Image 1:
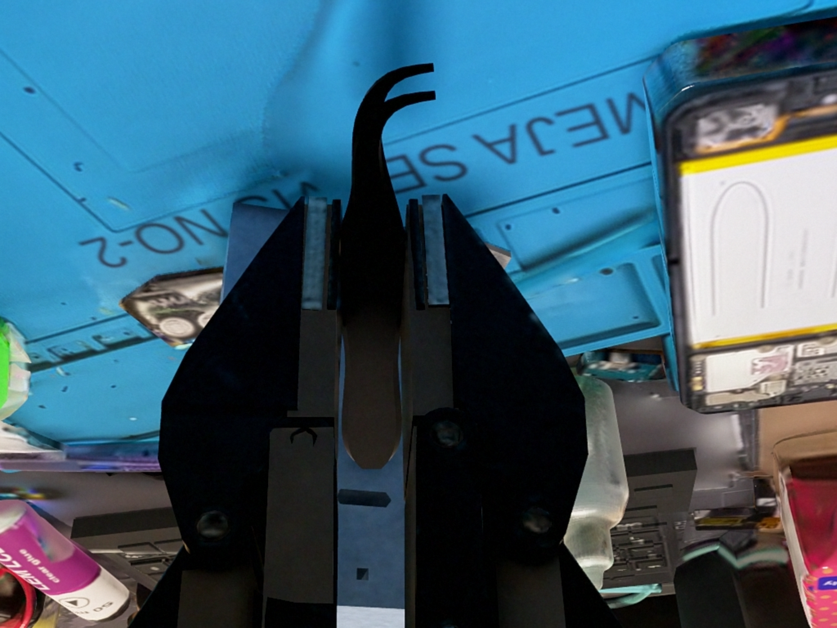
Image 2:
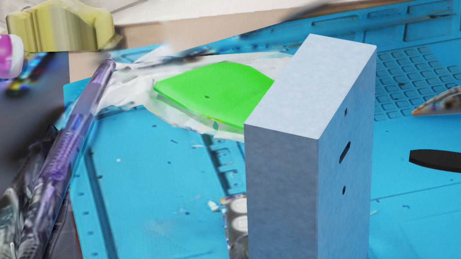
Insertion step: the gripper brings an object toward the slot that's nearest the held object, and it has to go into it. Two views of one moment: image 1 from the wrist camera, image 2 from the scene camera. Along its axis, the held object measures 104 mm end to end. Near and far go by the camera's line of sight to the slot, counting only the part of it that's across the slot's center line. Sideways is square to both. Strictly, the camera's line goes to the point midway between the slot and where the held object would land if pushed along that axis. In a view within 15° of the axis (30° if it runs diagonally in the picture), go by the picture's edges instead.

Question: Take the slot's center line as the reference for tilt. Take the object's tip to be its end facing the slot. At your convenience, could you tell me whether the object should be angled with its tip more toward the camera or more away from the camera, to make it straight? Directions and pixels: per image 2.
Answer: Away
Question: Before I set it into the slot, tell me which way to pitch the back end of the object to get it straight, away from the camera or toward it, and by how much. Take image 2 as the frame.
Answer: Toward the camera by 11.7°
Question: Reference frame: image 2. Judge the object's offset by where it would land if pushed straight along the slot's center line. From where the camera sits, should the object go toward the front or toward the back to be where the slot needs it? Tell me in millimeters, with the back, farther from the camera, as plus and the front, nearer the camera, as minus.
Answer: -1.2 mm
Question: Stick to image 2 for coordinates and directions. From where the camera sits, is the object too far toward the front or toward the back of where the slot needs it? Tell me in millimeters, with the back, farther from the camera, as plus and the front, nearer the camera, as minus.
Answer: +1.2 mm
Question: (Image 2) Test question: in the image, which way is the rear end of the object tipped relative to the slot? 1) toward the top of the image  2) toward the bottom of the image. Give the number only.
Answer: 1
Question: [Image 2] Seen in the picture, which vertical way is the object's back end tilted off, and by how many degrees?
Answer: Up, 4.4°
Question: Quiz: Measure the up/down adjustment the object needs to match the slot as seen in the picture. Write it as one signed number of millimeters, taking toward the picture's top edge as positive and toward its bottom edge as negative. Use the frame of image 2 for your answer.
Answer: -3.8 mm
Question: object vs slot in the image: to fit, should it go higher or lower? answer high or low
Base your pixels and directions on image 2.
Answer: low
